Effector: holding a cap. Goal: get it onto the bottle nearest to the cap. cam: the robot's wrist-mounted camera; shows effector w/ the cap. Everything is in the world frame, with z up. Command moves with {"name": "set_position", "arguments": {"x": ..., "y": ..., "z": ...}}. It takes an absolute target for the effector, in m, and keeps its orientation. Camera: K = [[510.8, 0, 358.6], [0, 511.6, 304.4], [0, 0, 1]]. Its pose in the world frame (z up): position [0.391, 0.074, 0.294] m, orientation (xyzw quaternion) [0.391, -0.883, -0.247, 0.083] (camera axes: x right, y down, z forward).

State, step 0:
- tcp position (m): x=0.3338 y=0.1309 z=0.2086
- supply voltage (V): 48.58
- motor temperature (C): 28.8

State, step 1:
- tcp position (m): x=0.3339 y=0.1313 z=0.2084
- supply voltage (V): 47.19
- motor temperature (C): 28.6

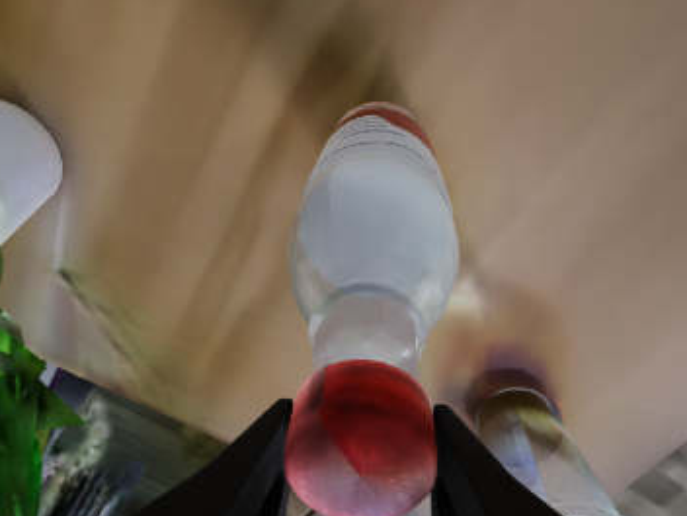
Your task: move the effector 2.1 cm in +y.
{"name": "set_position", "arguments": {"x": 0.3339, "y": 0.1523, "z": 0.2084}}
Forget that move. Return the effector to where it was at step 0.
{"name": "set_position", "arguments": {"x": 0.3338, "y": 0.1309, "z": 0.2086}}
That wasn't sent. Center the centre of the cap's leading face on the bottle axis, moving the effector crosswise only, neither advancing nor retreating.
{"name": "set_position", "arguments": {"x": 0.3373, "y": 0.1280, "z": 0.2084}}
